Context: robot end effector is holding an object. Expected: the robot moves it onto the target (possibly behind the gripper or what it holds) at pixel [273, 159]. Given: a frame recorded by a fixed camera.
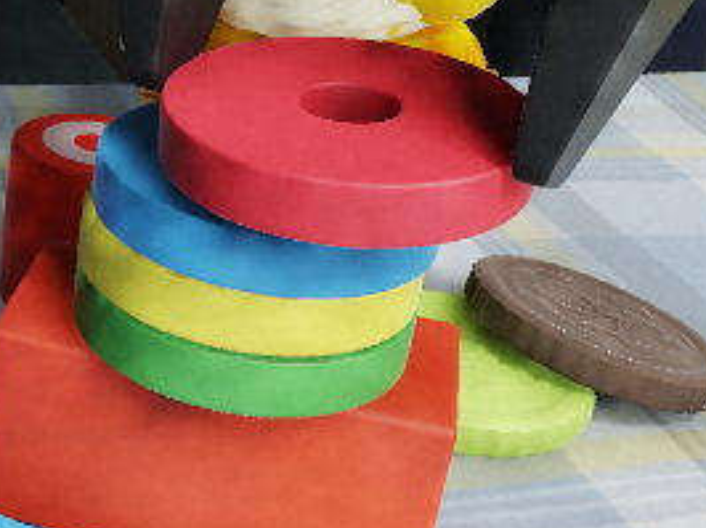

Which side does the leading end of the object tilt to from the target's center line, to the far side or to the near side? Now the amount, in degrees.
3 degrees to the far side
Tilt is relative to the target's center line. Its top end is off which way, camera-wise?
Toward the camera.
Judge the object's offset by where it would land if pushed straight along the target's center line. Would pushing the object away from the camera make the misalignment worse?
No
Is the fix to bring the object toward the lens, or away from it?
Away from the lens, 6.8 mm.
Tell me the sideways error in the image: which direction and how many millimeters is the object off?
Right, 8.3 mm
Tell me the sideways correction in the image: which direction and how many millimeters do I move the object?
Left, 8.3 mm
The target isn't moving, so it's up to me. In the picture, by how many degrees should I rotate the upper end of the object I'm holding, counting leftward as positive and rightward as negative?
-4°
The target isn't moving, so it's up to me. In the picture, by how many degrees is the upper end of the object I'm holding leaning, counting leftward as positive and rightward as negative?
4°
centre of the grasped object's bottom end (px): [342, 162]
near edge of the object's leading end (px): [331, 248]
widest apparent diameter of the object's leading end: 378 px
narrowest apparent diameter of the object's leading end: 156 px
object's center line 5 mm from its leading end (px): [346, 123]
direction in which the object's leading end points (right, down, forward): [-0.02, 0.90, 0.44]
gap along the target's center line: 4.0 mm
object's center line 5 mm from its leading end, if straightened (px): [350, 123]
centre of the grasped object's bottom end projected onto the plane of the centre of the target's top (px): [336, 192]
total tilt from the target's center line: 5 degrees
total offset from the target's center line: 10.8 mm
